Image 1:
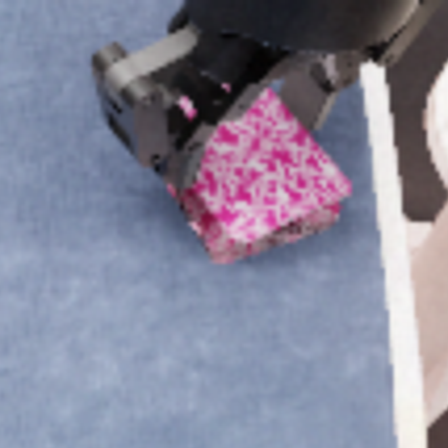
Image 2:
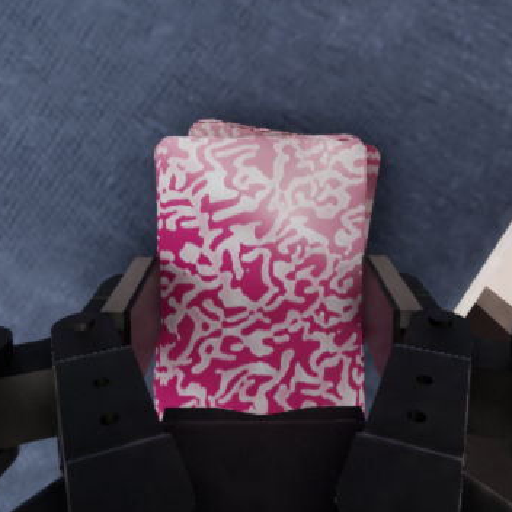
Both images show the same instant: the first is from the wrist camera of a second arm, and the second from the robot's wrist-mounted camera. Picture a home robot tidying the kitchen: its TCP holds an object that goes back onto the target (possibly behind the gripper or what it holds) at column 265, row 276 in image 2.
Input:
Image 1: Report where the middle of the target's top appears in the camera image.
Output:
[235, 150]

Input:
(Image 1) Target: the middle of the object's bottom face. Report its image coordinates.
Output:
[237, 144]

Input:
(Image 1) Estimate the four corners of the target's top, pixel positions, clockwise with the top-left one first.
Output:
[126, 97], [249, 62], [345, 211], [219, 250]

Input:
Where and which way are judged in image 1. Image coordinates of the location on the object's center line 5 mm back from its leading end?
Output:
[238, 138]

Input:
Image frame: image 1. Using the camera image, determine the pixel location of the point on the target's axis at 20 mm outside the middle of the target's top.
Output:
[241, 126]

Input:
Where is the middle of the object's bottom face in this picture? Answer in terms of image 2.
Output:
[264, 285]

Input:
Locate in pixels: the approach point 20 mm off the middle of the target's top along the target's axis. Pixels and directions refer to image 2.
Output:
[266, 301]

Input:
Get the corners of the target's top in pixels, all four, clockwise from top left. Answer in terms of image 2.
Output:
[189, 119], [383, 148], [337, 427], [150, 402]

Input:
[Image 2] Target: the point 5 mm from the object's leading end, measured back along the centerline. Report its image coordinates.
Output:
[264, 291]

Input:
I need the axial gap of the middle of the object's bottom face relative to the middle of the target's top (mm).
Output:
6.2 mm

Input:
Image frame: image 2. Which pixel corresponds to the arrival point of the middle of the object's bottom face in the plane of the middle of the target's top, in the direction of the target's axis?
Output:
[263, 278]

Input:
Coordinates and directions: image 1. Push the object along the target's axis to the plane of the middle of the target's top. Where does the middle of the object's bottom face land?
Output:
[235, 152]

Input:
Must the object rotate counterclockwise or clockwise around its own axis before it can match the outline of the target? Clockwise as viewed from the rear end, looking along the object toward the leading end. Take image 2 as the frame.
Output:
clockwise
